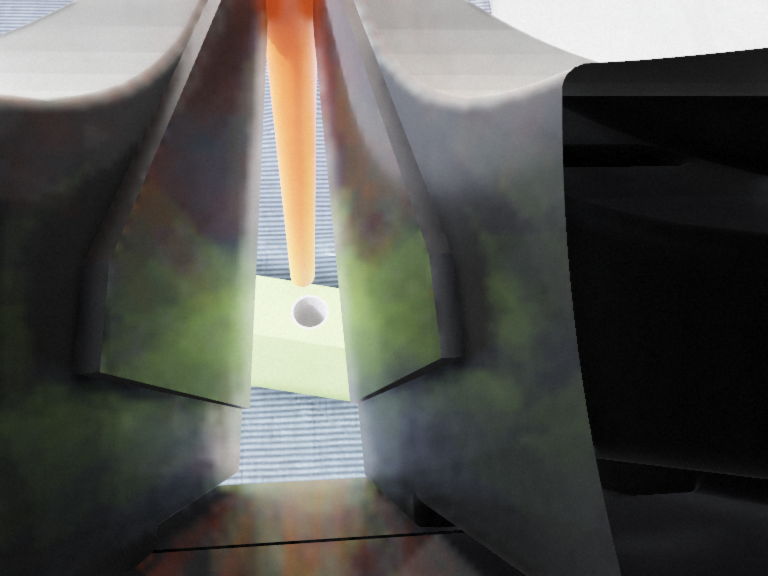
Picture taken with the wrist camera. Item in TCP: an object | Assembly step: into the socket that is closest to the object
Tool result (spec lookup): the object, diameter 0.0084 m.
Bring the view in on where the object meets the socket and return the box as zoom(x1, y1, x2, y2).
zoom(250, 230, 380, 360)
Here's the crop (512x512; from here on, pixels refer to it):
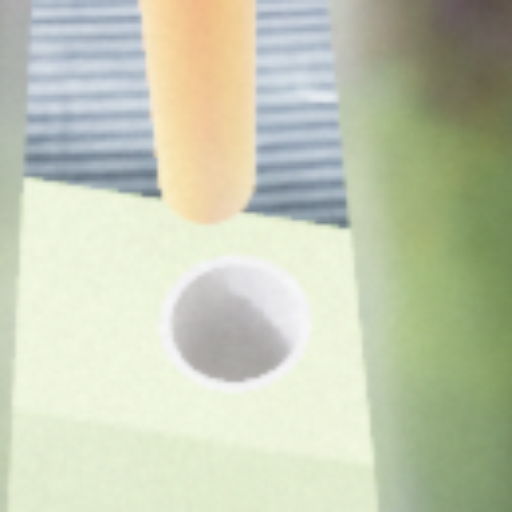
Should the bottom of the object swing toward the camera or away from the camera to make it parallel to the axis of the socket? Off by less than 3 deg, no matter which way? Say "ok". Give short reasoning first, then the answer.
If it were straight, the object would be seen about 29° from end-on
It's seen about 16° from end-on
Its rear end leans 29 - 16 = 13° toward the camera, so its bottom points away from the camera
So: Toward
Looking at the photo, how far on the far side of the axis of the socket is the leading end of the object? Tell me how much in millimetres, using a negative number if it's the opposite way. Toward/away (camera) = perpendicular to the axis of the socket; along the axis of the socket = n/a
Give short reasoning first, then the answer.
Bottom at (207, 180), socket at (235, 322)
Gap along the axis ≈ 24.0 mm
Pushed straight in, it lands at (217, 299)
Its miss has a component of 25.0 px away from the camera
Scale that way ≈ 9.32 px/mm
Offset = 25.0 / 9.32 = 2.7 mm
So: +2.7
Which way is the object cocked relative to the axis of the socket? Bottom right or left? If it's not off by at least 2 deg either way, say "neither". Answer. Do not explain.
neither
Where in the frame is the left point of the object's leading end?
(159, 184)
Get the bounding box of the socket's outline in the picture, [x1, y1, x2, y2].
[170, 264, 300, 381]
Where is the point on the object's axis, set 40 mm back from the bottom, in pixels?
(199, 36)
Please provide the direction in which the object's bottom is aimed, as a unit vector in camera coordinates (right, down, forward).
[-0.10, 0.26, 0.96]
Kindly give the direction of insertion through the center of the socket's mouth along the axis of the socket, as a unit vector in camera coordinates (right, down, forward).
[-0.06, 0.46, 0.89]
